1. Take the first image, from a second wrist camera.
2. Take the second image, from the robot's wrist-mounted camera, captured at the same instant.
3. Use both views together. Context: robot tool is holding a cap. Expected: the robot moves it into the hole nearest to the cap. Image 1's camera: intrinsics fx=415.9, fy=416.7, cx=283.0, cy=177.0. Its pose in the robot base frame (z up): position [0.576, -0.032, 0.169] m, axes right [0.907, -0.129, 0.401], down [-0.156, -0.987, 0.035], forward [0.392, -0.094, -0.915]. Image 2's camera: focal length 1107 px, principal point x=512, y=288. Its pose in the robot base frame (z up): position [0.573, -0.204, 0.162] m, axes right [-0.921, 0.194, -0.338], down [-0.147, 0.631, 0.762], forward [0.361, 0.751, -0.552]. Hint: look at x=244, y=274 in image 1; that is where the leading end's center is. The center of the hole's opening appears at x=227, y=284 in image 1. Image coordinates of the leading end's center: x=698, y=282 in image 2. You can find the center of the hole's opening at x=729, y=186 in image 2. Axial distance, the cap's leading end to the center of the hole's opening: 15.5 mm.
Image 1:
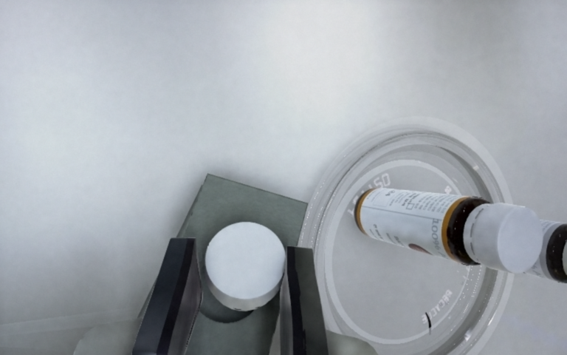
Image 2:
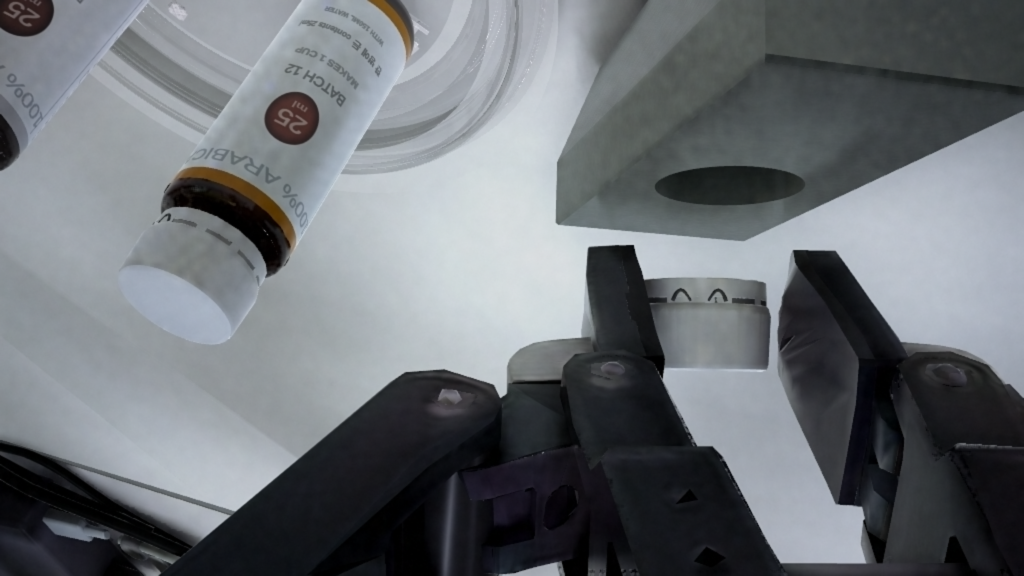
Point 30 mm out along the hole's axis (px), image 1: x=227, y=262
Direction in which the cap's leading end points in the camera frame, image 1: [-0.11, 0.51, 0.85]
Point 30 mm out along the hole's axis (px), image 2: x=729, y=376
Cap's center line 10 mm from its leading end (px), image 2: x=697, y=347
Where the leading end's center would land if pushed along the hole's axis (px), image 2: x=698, y=186
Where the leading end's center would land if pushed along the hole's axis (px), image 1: x=242, y=284
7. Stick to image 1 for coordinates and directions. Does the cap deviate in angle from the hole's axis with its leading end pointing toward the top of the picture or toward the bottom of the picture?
Down
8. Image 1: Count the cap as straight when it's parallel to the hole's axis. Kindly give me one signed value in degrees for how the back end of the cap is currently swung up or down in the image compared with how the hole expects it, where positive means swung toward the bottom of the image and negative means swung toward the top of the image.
-6°
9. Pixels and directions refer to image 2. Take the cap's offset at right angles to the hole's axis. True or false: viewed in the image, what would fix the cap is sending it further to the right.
True
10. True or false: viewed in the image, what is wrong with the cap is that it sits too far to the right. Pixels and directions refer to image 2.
False
